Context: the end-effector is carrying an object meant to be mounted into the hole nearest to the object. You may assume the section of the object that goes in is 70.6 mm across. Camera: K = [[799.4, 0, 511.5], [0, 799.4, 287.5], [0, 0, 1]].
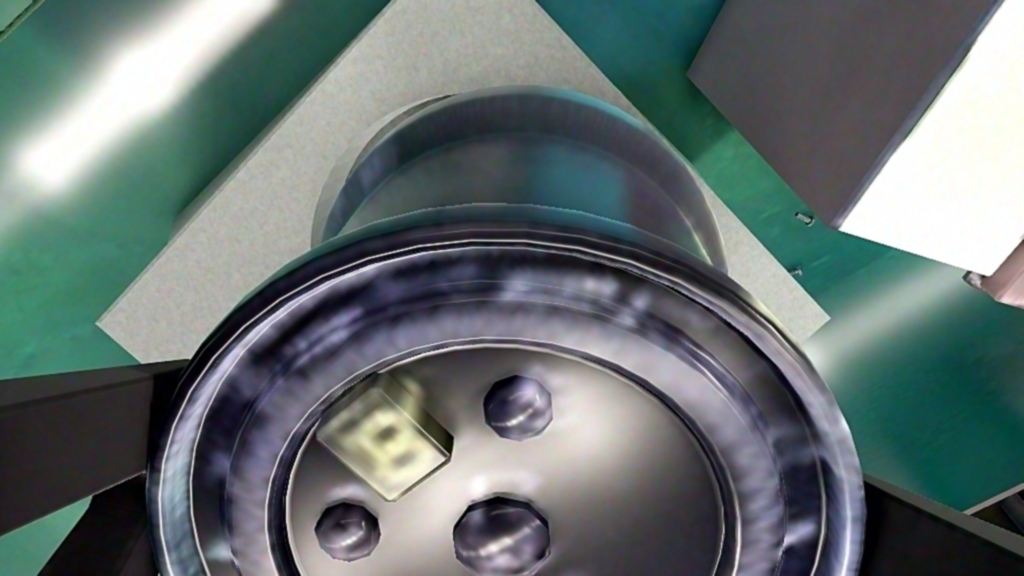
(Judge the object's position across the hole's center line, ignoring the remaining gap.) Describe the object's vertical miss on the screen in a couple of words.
Too far up
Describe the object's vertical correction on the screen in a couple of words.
Move it down
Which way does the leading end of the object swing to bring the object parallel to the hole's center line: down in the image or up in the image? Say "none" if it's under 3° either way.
Down
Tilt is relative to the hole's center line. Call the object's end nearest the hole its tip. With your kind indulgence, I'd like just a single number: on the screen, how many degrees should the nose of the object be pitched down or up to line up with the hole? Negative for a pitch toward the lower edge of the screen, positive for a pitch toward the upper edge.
-10°
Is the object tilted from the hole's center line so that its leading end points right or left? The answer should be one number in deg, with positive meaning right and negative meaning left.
+2
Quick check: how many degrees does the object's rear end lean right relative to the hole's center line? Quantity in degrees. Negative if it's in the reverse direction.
-2
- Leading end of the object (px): (521, 279)
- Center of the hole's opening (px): (469, 257)
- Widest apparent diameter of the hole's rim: 319 px
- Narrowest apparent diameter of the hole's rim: 310 px
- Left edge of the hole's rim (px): (310, 256)
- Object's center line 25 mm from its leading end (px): (516, 342)
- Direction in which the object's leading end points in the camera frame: [0.04, -0.40, 0.91]
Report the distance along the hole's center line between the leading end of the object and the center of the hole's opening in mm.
Hard to tell when looking along the axis: probably 26 to 45 mm. A side view would settle it.
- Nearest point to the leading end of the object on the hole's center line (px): (459, 293)
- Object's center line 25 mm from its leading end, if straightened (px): (522, 317)
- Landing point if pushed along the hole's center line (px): (520, 245)
